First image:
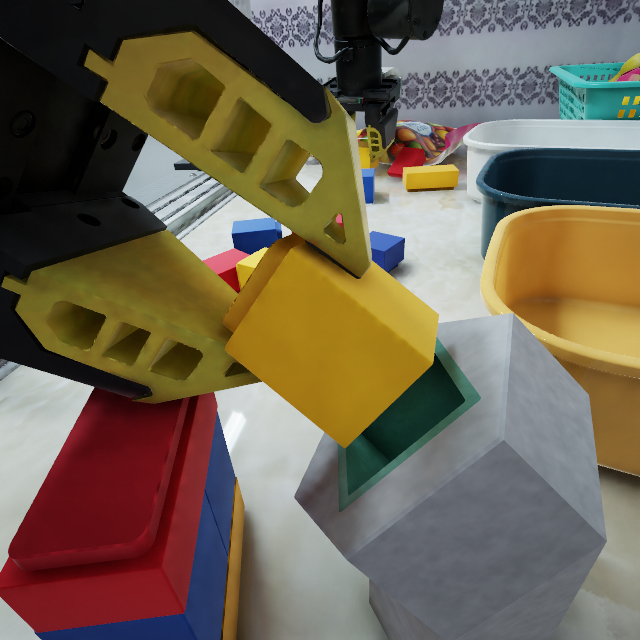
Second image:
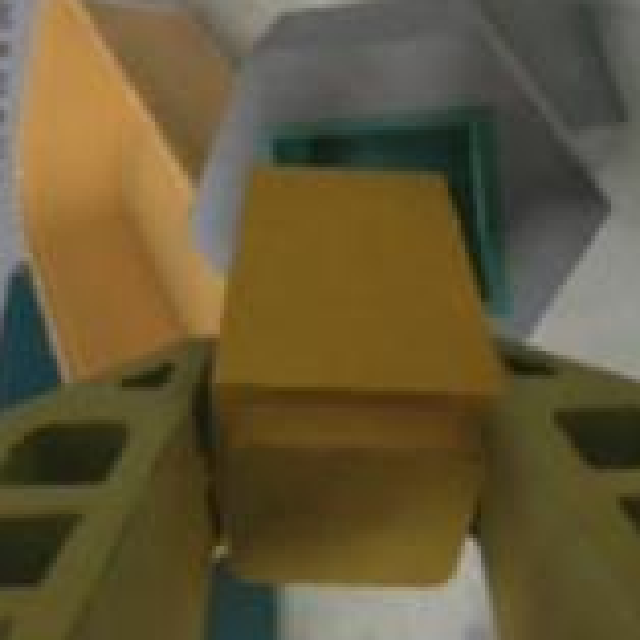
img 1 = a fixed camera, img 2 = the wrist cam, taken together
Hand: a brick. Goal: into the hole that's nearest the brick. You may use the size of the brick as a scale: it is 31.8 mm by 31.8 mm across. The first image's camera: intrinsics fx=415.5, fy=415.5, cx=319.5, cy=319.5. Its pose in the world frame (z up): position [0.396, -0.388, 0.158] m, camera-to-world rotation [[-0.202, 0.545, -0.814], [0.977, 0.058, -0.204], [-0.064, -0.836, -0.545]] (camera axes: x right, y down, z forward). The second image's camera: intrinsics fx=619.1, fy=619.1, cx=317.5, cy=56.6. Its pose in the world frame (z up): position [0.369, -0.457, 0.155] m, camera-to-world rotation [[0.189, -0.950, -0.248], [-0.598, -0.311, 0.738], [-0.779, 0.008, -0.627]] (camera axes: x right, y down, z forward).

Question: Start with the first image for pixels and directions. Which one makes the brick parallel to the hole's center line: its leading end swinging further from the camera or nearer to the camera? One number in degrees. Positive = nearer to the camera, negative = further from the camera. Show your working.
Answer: If it were straight, the brick would be seen about 67° from end-on
It's seen about 78° from end-on
Its tail end leans 78 - 67 = 11° further from the camera, so its leading end points nearer to the camera
So: -11
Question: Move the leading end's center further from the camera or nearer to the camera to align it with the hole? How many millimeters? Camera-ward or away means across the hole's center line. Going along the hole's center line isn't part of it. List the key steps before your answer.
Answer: The first image: leading end at [395, 377], hole at [393, 411]
The second image: leading end at [338, 243], hole at [382, 221]
Let g be the gap along the axis, d the offset away from the first image's camera, and s the offset downward in the first image
s ≈ -6.8 mm
In the first image it looks 5.4 mm out along the axis: 0.9 g + 0.44 d + 0.01 s = 5.4
In the second image it looks 4.5 mm out along the axis: 0.53 g + 0.76 d - 0.36 s = 4.5
Solving: g = 7.2 mm, d = -2.3 mm
So: 2.3 mm further
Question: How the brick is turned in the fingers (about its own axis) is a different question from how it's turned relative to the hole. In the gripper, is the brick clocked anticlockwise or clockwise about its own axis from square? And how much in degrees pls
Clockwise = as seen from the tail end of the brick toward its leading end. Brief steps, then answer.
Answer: Across its leading end, its midline runs from [358, 414] to [437, 335]
Square in the fingers, that would run from [357, 416] to [437, 333]
So it's rolled about 5° clockwise
So: 5 deg clockwise
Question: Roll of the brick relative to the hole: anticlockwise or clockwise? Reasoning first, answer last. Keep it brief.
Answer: Across its leading end, its midline runs from [358, 414] to [437, 335]
Matched to the hole, that would run from [356, 420] to [436, 331]
So it's rolled about 13° clockwise
So: clockwise
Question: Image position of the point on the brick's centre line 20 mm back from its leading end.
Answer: [335, 328]
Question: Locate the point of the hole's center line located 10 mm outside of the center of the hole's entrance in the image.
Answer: [367, 387]
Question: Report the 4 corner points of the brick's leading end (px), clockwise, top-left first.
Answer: [439, 314], [433, 363], [344, 449], [369, 386]
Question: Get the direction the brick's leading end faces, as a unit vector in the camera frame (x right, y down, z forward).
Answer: [0.78, 0.63, -0.02]
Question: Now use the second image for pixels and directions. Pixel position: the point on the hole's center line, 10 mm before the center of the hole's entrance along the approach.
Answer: [379, 254]
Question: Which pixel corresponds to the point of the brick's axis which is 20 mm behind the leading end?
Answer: [342, 343]
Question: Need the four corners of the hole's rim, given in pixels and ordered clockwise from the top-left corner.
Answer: [271, 139], [475, 123], [491, 302], [302, 307]
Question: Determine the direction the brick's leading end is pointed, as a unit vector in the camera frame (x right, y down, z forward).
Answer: [0.00, -0.45, 0.89]
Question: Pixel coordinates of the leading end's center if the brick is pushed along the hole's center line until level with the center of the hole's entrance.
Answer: [343, 220]
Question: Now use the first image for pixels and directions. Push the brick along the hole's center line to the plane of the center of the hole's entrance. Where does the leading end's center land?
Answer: [414, 395]
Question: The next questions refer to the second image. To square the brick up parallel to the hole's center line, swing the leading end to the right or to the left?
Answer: right
